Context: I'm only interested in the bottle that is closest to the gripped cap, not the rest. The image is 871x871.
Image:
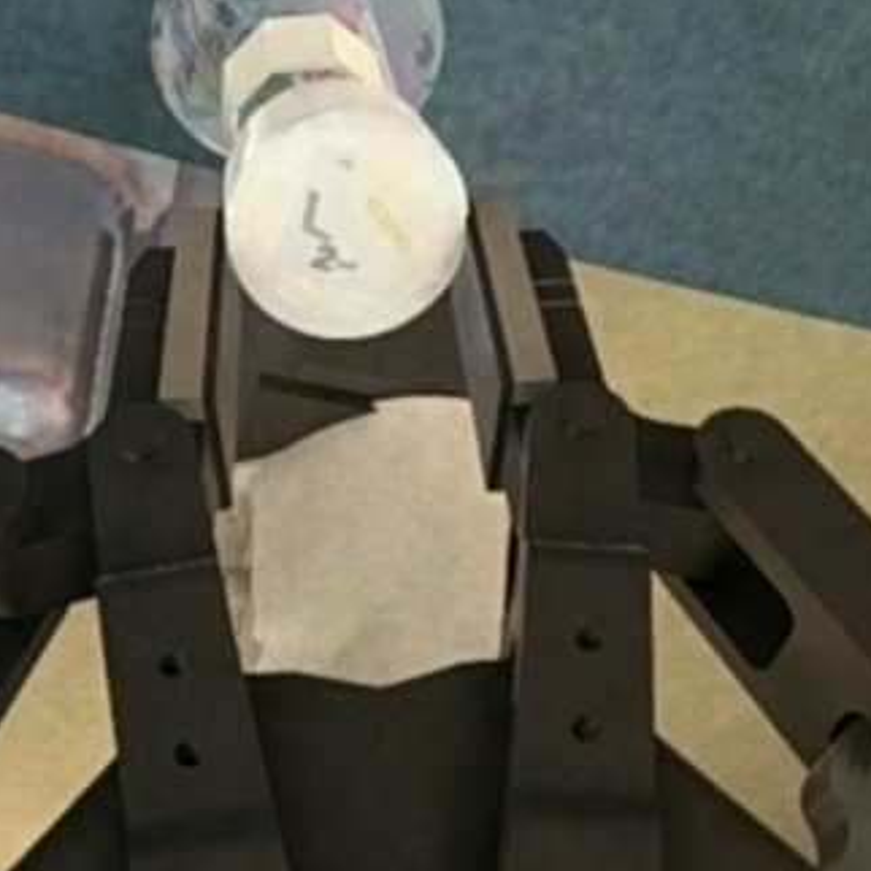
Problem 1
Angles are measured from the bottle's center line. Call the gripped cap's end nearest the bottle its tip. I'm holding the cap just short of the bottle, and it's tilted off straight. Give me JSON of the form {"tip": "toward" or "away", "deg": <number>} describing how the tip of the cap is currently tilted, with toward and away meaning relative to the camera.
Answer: {"tip": "away", "deg": 15.1}
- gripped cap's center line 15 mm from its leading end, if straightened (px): [339, 240]
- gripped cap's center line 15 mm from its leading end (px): [344, 215]
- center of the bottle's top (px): [308, 136]
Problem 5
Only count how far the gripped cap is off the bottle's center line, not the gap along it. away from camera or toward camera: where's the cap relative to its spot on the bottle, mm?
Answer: away from camera, 4 mm
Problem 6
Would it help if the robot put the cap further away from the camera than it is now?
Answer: No
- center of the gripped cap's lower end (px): [332, 182]
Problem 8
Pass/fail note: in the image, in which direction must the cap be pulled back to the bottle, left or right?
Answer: Left
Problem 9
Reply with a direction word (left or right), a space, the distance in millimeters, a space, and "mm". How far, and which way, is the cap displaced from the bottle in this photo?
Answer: right 3 mm
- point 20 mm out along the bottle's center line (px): [315, 207]
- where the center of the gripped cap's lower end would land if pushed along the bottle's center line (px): [329, 154]
